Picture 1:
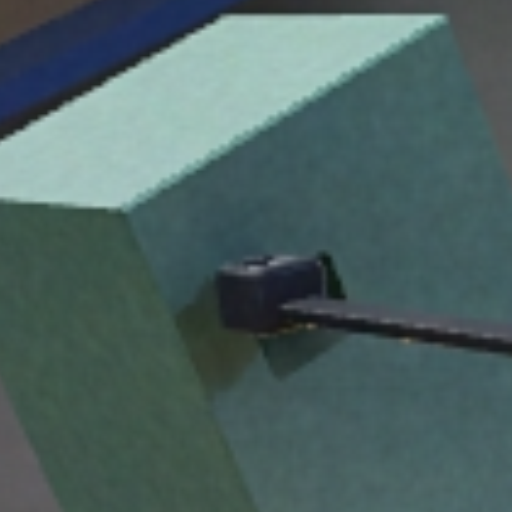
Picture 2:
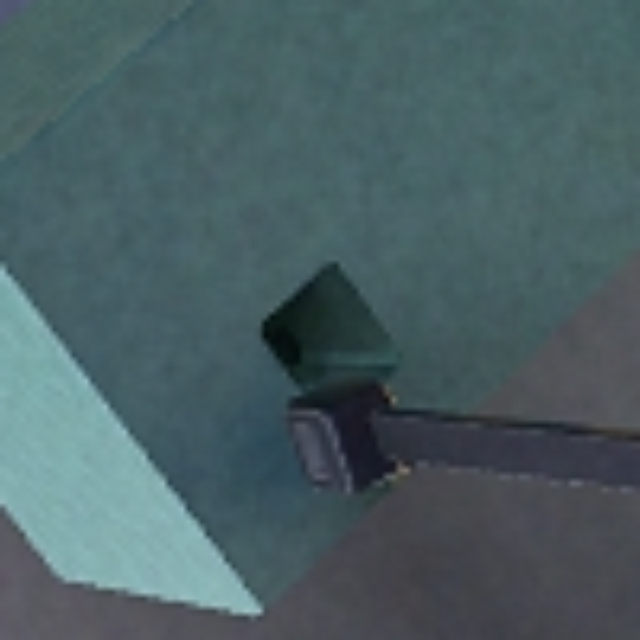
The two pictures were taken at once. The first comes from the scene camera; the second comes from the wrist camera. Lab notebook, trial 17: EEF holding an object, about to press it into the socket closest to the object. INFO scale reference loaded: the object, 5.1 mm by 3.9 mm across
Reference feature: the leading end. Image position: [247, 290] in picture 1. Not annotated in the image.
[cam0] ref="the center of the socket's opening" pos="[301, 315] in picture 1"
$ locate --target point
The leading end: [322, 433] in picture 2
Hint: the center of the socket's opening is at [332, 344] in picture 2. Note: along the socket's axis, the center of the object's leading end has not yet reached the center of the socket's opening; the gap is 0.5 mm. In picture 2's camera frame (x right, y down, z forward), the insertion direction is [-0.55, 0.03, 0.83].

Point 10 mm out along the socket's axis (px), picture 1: [397, 327]
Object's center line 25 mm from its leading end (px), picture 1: [498, 325]
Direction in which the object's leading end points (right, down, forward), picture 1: [-0.67, -0.07, 0.74]
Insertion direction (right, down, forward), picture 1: [-0.68, -0.06, 0.73]
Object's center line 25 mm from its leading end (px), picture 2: [579, 461]
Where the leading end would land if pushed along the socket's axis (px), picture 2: [318, 432]
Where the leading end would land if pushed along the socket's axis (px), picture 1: [243, 290]

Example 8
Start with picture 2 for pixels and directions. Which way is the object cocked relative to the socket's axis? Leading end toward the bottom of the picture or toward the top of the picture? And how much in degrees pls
Up, 0.5°

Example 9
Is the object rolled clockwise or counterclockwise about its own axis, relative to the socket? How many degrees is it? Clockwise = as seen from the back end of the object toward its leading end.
Clockwise, 17.0°

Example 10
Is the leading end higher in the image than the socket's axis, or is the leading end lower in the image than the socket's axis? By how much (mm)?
Lower, 4.7 mm

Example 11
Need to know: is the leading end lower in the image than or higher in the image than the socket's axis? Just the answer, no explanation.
Lower

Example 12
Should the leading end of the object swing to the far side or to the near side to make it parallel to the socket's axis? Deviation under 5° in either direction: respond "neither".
neither
